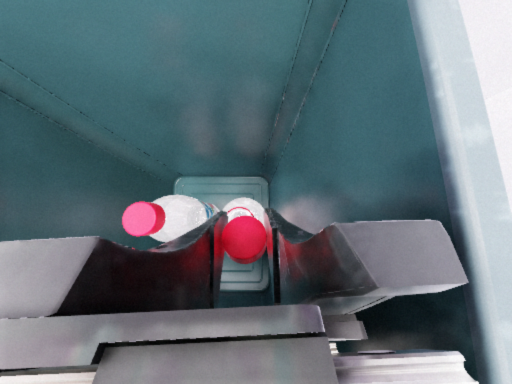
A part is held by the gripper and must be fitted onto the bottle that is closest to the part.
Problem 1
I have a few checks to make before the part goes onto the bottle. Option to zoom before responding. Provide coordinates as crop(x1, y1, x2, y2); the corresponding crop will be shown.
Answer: crop(180, 180, 300, 300)
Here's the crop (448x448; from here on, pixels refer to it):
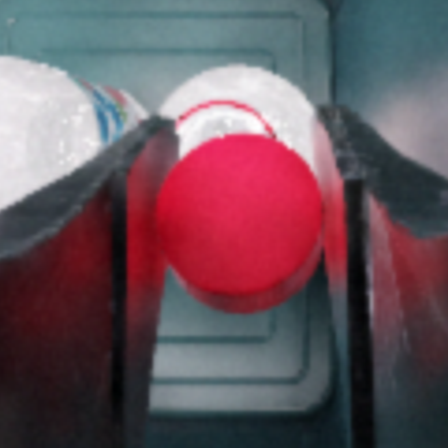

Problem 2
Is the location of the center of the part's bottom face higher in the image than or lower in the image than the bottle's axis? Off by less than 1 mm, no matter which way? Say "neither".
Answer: Lower

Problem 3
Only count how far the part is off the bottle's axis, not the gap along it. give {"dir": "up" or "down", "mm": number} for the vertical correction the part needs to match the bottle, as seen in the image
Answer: {"dir": "up", "mm": 12.9}

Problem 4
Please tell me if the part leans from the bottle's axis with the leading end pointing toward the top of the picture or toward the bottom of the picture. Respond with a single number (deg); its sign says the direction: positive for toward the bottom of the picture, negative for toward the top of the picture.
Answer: 26

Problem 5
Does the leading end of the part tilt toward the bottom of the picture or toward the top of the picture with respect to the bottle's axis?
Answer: Down

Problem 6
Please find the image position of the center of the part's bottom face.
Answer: [245, 230]

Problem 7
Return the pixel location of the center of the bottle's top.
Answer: [216, 161]

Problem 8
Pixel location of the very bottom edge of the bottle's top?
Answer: [215, 214]

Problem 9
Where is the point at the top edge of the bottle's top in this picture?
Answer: [217, 109]

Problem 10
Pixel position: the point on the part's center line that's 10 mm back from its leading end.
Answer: [240, 212]

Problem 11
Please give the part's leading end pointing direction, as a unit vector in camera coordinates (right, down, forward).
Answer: [0.05, 0.57, 0.82]

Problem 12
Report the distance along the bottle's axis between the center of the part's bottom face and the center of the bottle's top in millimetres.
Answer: Can't tell exactly when looking along the axis: probably 15 to 32 mm. A look from the side would settle it.

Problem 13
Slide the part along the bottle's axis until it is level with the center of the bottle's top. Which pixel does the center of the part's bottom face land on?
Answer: [251, 215]
